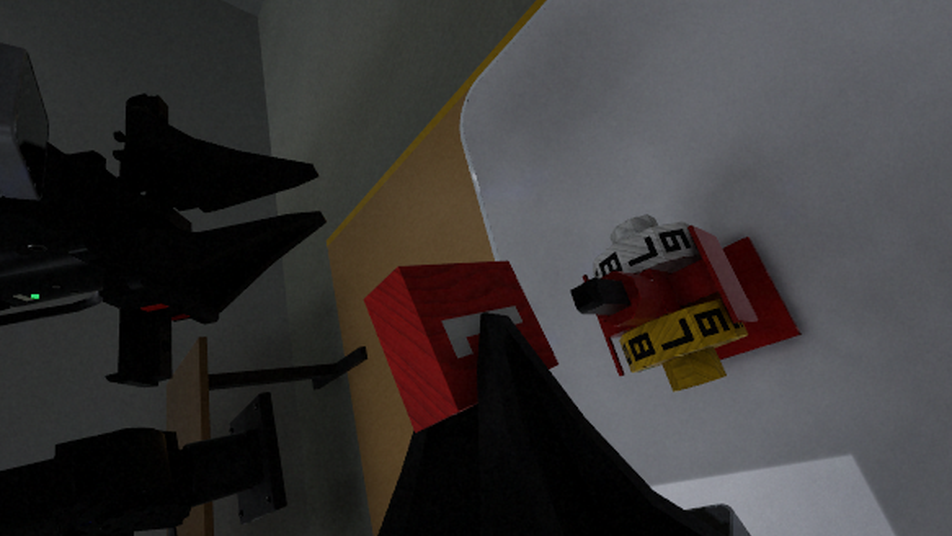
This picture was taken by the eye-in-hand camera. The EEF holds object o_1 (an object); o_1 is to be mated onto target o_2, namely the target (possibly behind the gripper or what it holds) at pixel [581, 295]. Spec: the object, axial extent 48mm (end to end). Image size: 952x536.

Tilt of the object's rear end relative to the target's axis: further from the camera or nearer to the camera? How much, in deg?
Nearer, 6 degrees

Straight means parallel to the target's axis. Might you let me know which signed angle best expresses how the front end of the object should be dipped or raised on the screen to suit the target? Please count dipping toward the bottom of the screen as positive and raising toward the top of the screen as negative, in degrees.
+8°

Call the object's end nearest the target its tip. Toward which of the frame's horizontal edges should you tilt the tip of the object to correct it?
Toward the bottom edge

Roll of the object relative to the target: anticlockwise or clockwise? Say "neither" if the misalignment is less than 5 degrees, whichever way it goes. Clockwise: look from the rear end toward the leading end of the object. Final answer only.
Anticlockwise

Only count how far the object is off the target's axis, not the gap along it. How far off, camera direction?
4.7 mm too far from the camera.

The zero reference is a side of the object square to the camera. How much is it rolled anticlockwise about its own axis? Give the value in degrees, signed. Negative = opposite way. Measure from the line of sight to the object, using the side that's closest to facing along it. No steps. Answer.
+14
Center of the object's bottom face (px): (514, 322)
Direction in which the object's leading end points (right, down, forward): [0.60, -0.08, 0.80]
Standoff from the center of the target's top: 35.8 mm
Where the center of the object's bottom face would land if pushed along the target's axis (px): (571, 321)
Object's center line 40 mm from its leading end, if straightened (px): (419, 323)
